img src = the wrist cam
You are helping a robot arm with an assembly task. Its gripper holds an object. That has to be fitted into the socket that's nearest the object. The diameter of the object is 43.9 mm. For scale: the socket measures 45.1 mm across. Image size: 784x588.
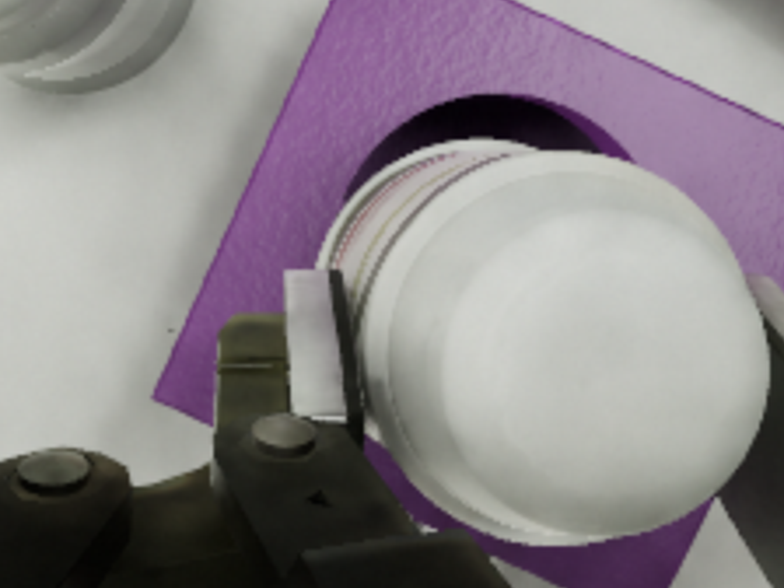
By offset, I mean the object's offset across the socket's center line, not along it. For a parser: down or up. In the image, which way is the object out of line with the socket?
down

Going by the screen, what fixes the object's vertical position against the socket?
Bring it higher

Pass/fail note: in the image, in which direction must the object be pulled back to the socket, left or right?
Right

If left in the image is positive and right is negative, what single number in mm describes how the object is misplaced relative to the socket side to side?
+3.1 mm

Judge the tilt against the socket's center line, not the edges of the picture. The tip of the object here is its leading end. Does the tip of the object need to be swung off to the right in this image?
Yes.

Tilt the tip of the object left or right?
Right

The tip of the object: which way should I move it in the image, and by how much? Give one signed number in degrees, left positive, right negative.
-6°

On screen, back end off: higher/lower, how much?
Higher, 3°

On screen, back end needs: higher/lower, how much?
Lower, 3°

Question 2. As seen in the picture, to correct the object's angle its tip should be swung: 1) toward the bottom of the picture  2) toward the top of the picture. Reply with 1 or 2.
2
